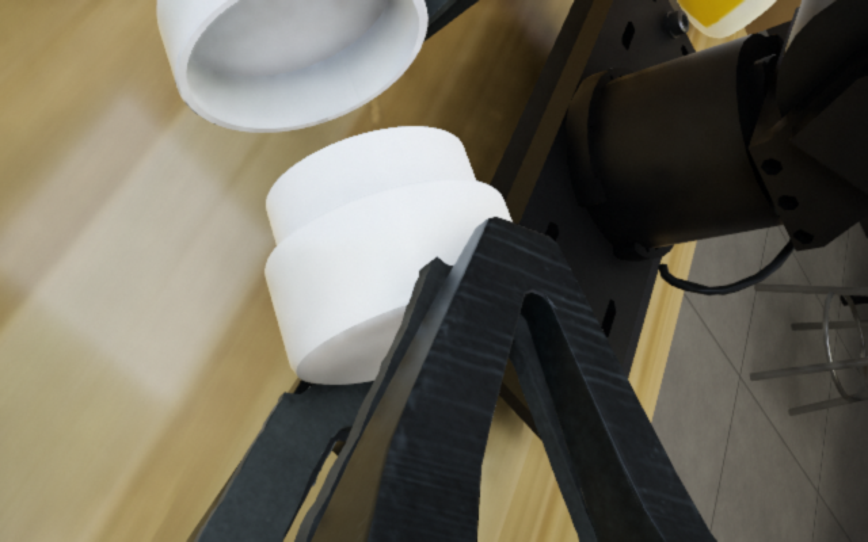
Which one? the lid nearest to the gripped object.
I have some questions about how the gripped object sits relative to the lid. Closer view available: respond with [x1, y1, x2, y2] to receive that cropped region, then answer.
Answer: [80, 0, 570, 490]
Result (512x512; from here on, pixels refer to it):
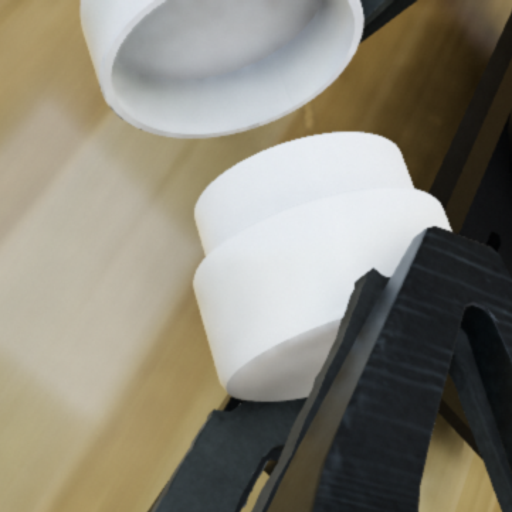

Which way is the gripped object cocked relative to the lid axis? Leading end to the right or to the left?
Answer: right

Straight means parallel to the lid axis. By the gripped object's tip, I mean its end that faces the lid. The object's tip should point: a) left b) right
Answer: a

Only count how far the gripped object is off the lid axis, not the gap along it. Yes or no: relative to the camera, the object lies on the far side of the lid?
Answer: Yes

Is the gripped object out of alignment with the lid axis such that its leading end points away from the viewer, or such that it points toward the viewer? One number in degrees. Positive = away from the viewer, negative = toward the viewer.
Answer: -1

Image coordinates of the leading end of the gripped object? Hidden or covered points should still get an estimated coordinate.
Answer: (300, 191)

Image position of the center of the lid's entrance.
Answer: (237, 60)

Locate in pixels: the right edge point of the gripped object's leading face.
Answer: (402, 157)

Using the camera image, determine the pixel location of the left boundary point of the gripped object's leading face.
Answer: (197, 225)

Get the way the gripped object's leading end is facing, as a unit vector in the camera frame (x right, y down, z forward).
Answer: [-0.31, -0.90, 0.31]

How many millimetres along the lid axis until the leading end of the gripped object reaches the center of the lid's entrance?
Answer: 13 mm

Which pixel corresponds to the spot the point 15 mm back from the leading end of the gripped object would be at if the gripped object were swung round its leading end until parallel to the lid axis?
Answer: (337, 289)

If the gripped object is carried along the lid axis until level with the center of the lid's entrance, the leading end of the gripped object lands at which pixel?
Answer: (270, 114)

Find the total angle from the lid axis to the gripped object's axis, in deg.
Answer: 3°
